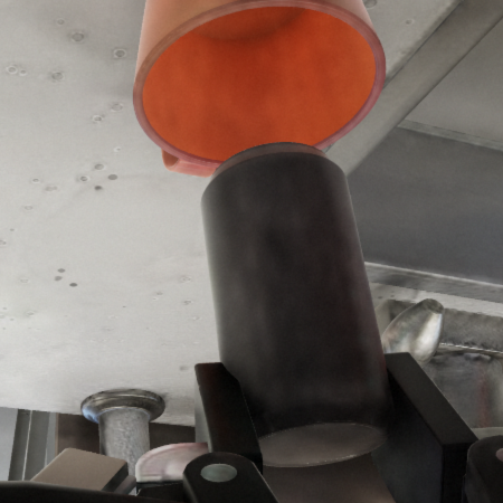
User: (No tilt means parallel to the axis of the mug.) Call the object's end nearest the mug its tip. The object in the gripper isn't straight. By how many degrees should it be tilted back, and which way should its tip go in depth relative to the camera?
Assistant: 1.5°, tip away from the camera

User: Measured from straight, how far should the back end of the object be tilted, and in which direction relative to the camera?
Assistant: 1.5°, toward the camera

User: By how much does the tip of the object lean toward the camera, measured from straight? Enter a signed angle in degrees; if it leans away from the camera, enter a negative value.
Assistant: 1.5°

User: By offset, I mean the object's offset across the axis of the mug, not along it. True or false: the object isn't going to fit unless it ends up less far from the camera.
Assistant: False

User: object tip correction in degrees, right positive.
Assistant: 1.6

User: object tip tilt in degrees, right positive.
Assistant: -1.6

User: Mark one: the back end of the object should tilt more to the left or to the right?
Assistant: left
